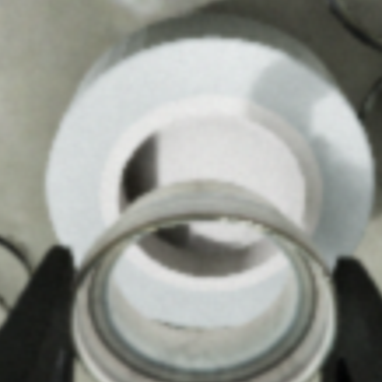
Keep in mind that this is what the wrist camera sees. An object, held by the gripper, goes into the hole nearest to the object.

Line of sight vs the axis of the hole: 29 degrees
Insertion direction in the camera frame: [0.08, -0.60, 0.80]
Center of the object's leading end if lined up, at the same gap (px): (215, 288)
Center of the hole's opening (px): (211, 201)
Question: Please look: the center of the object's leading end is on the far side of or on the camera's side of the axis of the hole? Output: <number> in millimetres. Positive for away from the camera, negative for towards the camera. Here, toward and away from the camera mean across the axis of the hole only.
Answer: -5.2
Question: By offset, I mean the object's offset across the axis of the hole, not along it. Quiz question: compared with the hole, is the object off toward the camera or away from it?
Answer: Toward it
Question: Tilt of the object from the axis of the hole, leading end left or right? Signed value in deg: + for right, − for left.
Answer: -1
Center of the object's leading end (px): (201, 265)
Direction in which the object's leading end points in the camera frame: [0.06, -0.61, 0.79]
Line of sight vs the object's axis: 36 degrees
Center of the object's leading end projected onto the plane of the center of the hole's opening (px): (200, 180)
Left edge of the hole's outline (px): (118, 204)
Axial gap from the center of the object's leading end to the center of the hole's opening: 31.5 mm
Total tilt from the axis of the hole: 1 degree
